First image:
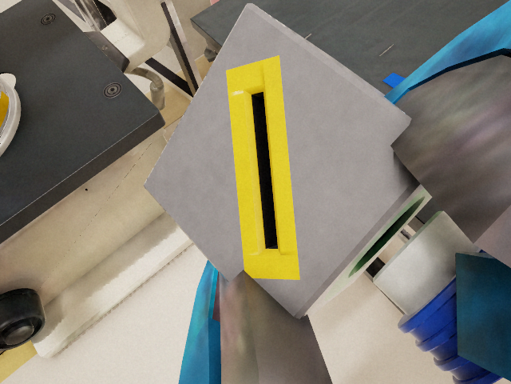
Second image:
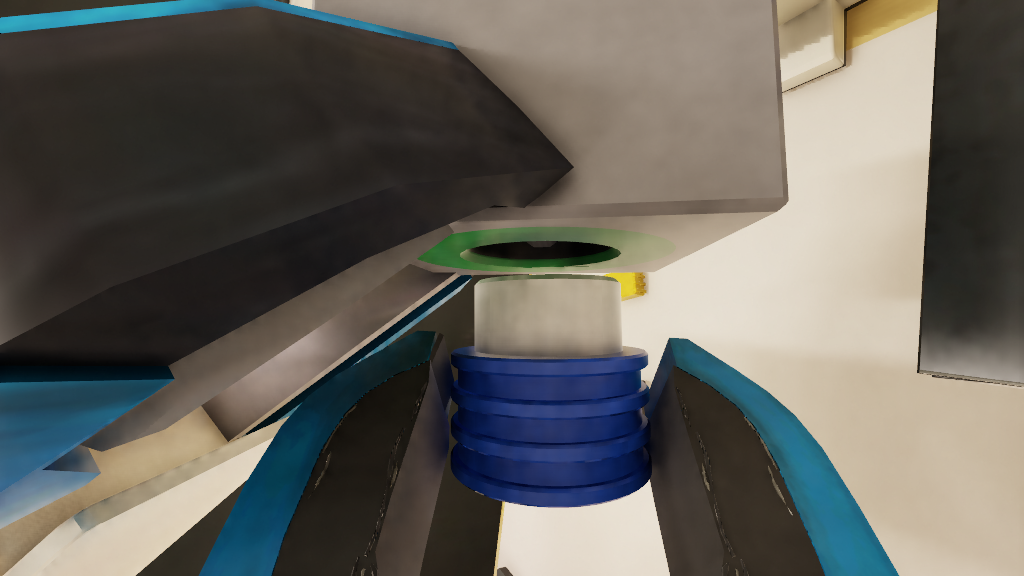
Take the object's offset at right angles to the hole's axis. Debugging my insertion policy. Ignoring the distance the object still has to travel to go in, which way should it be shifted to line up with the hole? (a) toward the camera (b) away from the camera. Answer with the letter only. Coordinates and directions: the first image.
a

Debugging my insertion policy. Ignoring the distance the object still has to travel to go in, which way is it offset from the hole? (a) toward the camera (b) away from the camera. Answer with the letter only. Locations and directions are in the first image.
b

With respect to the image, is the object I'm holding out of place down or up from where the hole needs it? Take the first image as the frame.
up
